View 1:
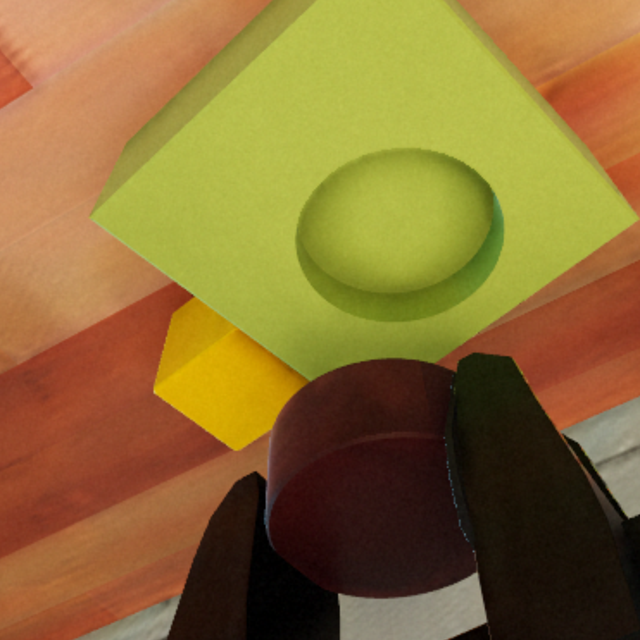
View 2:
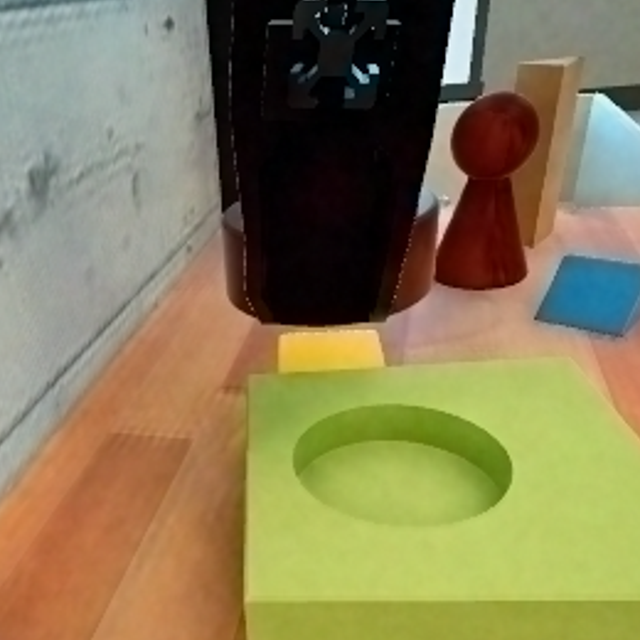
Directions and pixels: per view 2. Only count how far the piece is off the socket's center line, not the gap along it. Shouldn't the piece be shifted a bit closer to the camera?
Yes
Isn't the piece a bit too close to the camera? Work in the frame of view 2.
No
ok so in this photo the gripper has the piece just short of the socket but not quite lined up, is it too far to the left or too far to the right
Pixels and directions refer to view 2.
too far to the left
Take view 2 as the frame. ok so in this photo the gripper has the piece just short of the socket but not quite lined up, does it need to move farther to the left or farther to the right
farther to the right
